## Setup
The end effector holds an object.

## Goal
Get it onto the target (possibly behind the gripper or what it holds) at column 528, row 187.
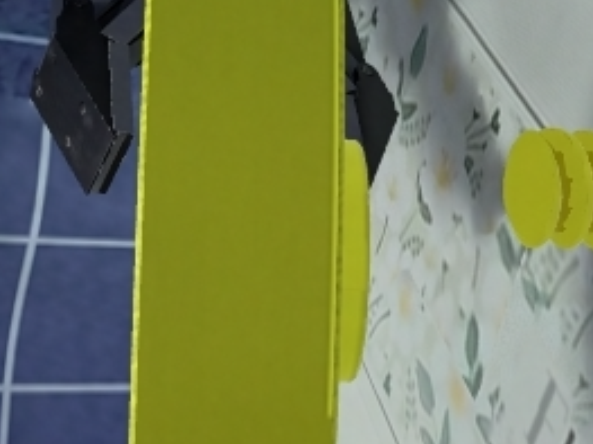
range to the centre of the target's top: 25.4 cm
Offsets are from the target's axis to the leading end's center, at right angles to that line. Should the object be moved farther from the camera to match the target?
No
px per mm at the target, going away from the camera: 2.7
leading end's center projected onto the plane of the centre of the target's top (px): [520, 264]
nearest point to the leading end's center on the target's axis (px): [362, 179]
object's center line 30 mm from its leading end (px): [178, 256]
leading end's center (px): [355, 260]
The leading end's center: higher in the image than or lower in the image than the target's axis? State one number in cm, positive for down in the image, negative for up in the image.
1.38
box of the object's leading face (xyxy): [341, 140, 370, 382]
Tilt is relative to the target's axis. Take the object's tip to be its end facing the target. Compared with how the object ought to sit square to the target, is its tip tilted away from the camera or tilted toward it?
Toward it
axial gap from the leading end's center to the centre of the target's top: 3.22 cm
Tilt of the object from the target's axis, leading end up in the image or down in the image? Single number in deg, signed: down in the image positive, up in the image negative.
-1
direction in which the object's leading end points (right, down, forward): [0.99, 0.03, 0.12]
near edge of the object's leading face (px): [370, 265]
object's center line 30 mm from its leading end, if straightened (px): [184, 256]
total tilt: 15°
